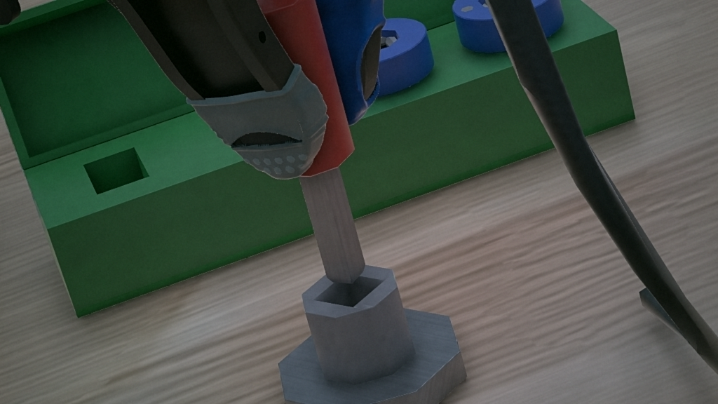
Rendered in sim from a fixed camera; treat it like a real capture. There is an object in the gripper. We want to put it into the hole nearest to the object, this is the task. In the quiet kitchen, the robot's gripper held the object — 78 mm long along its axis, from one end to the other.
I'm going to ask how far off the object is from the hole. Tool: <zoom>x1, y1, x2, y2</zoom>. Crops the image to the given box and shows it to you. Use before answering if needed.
<zoom>300, 190, 470, 360</zoom>
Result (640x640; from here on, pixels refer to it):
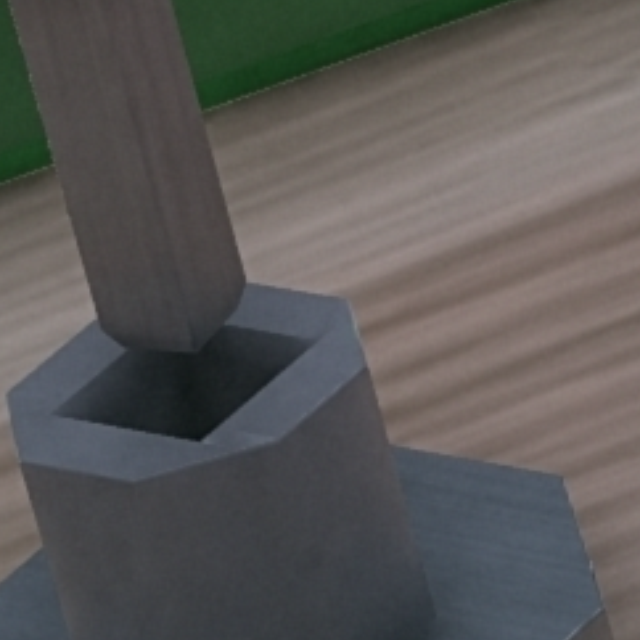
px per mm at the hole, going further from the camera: 7.0
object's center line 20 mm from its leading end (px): [109, 71]

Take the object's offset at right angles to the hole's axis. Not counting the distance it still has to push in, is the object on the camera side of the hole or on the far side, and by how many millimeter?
On the far side, 2.9 mm.
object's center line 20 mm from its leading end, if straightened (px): [107, 71]
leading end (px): [180, 330]
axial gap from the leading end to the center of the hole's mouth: 2.0 mm
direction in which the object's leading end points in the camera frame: [0.23, 0.87, 0.44]
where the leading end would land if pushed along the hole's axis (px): [188, 355]

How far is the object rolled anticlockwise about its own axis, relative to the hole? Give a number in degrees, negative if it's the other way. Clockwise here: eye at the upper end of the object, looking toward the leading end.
8.9

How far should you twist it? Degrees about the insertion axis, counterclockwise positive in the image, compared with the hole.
-8.9
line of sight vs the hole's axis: 62.0°
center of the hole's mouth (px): [184, 377]
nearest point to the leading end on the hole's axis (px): [177, 352]
